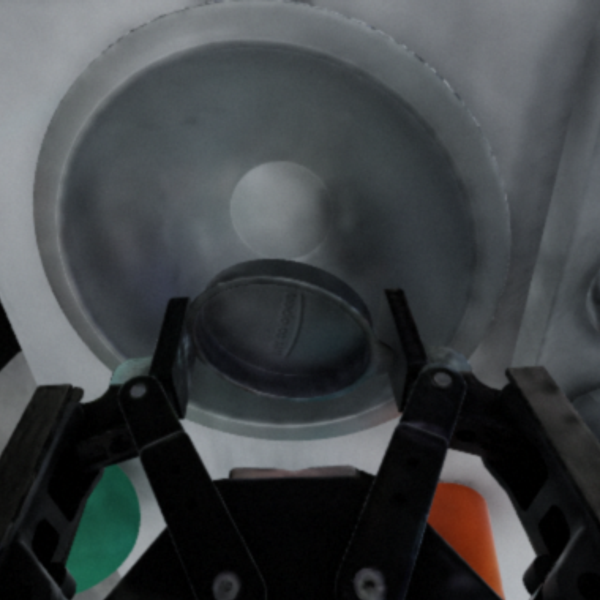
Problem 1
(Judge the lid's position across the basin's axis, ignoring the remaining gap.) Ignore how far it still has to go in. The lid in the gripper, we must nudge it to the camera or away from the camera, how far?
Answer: To the camera, 9 mm.
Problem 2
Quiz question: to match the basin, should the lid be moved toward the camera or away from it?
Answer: Toward it
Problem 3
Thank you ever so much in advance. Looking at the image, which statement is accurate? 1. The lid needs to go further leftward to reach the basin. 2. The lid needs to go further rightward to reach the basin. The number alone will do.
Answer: 1
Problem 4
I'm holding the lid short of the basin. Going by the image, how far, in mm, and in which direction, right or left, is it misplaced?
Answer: 14 mm, right
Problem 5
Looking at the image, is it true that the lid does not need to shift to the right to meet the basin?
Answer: Yes
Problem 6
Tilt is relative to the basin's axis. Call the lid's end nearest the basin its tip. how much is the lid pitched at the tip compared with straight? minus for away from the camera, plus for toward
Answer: +15°
